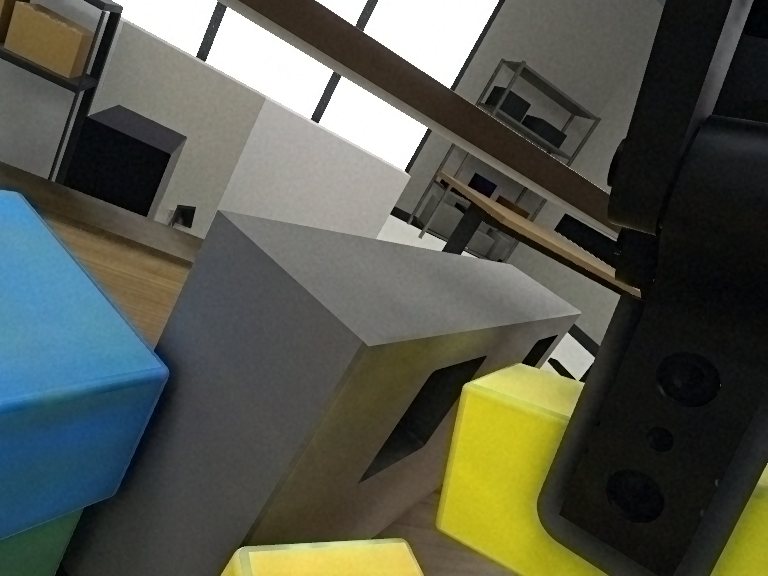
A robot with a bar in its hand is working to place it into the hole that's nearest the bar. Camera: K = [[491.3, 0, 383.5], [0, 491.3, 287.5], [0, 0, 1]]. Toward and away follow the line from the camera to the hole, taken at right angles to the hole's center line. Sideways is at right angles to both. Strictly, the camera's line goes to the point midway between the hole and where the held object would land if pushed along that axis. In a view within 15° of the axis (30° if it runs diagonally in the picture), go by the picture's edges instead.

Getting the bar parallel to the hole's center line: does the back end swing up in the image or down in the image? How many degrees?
19 deg down

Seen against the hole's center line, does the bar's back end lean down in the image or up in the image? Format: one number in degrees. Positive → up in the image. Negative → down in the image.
19

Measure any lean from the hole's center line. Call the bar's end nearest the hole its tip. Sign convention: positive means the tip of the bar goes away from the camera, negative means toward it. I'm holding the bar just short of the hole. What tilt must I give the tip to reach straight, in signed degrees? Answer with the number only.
-12

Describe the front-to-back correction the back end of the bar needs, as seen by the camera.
Leaning away from the camera

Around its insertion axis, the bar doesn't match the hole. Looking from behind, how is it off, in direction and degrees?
Counter-clockwise by 2°

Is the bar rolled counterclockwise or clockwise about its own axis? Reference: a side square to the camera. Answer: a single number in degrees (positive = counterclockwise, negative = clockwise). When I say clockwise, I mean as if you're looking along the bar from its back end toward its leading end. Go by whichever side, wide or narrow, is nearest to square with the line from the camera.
23

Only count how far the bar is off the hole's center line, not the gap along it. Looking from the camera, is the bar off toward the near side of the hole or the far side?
Near side

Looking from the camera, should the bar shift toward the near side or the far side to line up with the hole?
Far side
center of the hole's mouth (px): [427, 414]
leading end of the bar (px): [477, 435]
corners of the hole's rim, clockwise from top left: [432, 371], [488, 354], [423, 446], [356, 485]
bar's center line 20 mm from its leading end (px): [575, 476]
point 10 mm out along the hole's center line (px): [462, 446]
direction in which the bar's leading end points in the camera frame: [-0.81, -0.21, 0.55]
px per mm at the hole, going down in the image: 4.6
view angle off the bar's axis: 72 deg
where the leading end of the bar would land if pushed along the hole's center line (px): [437, 399]
